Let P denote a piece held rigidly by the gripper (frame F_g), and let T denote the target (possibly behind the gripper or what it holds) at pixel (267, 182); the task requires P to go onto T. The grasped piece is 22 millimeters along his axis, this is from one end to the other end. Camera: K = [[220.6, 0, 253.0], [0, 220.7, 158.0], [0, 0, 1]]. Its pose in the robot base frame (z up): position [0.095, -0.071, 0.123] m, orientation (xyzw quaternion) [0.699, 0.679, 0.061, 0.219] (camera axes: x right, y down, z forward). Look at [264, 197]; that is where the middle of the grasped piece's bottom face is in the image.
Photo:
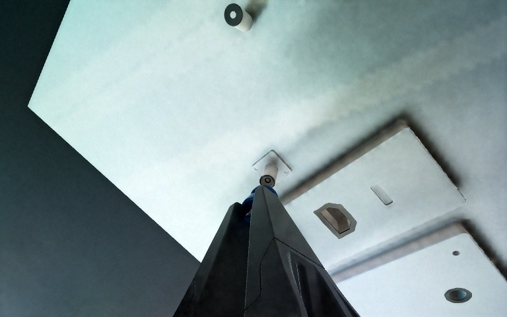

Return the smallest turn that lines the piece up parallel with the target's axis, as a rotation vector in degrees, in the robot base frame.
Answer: [-9, 8, 0]
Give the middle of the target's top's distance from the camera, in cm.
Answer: 11.6 cm
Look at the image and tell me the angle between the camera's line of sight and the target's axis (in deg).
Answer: 31°
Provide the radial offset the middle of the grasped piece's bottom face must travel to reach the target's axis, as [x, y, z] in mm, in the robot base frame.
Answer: [-5.6, 0.4, 0.0]
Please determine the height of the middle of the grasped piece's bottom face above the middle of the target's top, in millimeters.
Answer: 6.0 mm
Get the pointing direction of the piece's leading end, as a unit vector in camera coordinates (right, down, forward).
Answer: [0.36, -0.25, 0.90]
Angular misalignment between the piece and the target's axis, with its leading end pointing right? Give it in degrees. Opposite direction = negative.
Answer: 11
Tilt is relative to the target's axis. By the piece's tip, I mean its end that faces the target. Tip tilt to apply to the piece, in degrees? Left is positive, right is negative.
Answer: +11°
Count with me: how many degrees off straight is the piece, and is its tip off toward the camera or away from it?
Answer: 5 degrees, away from the camera.
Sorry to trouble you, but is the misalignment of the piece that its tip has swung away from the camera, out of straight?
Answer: Yes
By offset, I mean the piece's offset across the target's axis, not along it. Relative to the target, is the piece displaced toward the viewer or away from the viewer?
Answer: Away from the viewer
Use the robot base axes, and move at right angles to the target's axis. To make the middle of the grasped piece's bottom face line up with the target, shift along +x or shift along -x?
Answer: -x
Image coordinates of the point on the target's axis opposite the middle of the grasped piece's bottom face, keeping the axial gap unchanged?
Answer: [265, 188]
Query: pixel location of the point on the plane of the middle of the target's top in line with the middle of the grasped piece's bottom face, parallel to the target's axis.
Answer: [266, 191]
